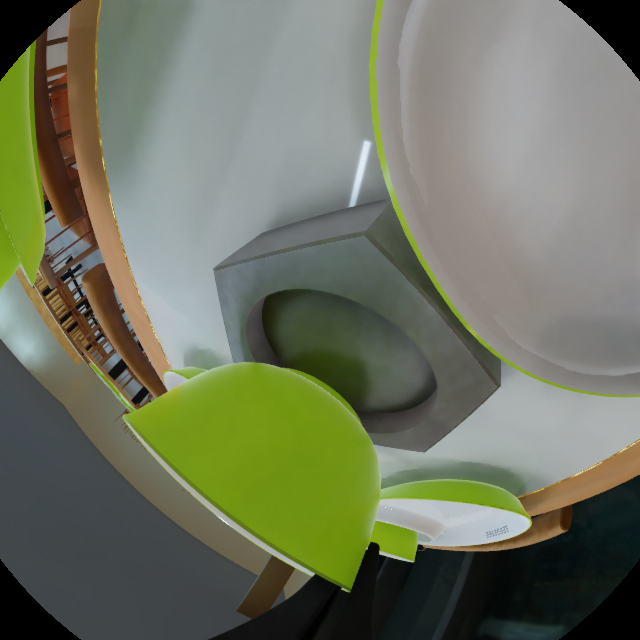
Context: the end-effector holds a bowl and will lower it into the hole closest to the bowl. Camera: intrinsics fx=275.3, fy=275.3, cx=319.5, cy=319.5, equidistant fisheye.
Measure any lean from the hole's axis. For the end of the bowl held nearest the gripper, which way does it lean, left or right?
left
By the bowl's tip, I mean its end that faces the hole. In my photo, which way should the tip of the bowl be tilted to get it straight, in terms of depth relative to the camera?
Toward the camera
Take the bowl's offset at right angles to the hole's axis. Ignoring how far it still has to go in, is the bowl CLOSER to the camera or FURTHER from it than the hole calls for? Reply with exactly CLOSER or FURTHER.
FURTHER
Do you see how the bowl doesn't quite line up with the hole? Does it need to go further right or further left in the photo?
It needs to go further right.
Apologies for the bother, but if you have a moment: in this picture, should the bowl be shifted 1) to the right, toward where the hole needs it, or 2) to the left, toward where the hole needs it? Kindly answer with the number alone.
1
